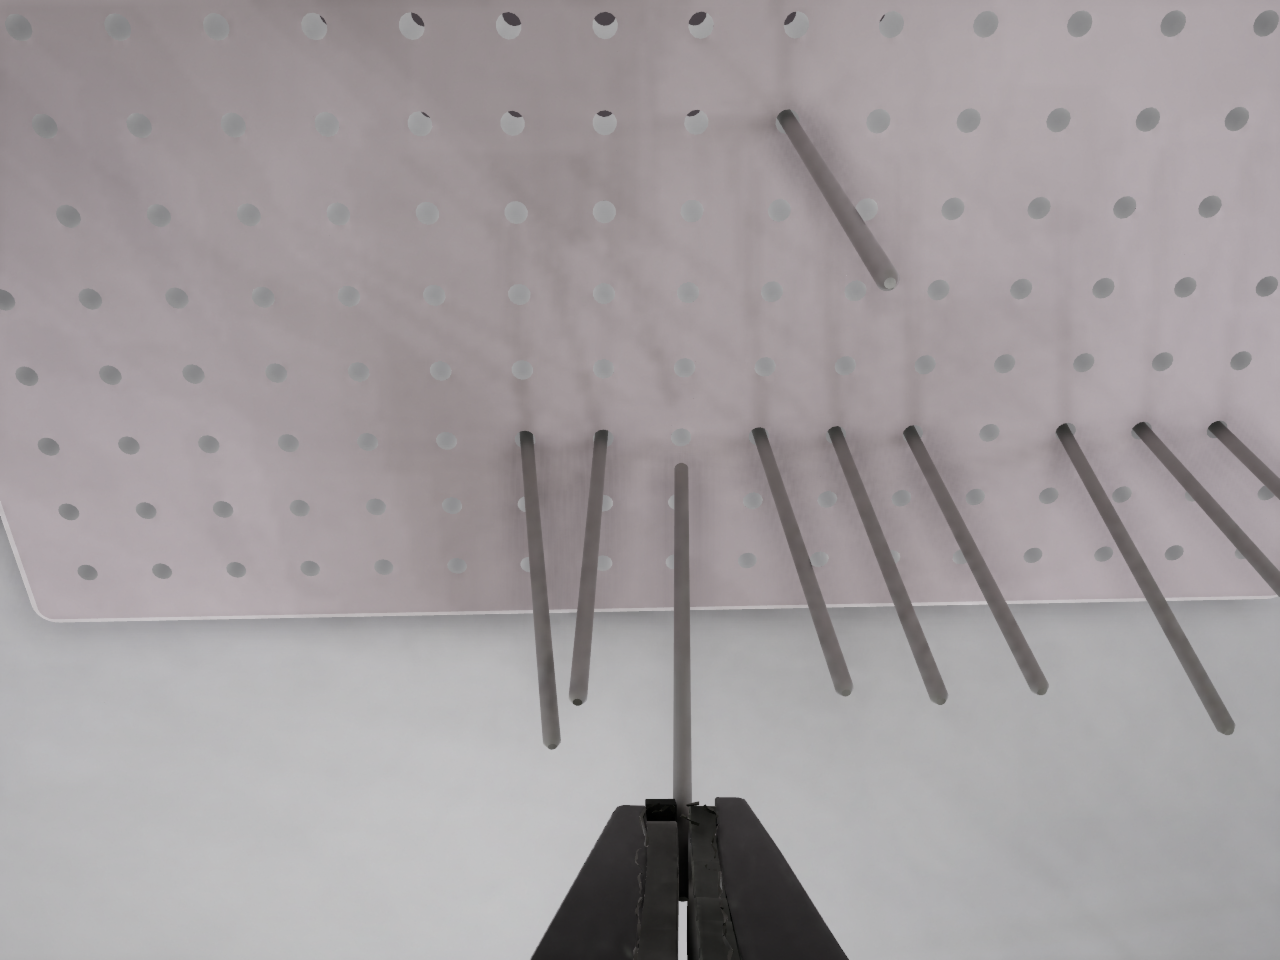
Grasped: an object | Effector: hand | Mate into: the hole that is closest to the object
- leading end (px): (681, 465)
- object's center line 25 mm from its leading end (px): (681, 620)
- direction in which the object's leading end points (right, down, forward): [0.03, -0.66, 0.76]
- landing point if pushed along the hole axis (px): (677, 437)
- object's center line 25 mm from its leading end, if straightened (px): (697, 591)
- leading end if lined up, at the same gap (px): (684, 465)
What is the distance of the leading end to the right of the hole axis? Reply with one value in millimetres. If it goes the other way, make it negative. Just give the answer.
0
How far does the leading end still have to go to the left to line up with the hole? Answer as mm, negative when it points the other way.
0
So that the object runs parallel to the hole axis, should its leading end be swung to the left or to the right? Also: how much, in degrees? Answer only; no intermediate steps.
left, 5°
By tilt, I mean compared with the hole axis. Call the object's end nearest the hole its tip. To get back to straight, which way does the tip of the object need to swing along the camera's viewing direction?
Away from the camera
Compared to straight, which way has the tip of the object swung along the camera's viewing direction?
Toward the camera
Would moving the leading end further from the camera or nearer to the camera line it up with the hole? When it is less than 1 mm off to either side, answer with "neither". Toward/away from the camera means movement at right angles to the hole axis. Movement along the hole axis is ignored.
neither
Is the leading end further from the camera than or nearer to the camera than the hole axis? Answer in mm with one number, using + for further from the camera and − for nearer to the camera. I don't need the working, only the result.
0
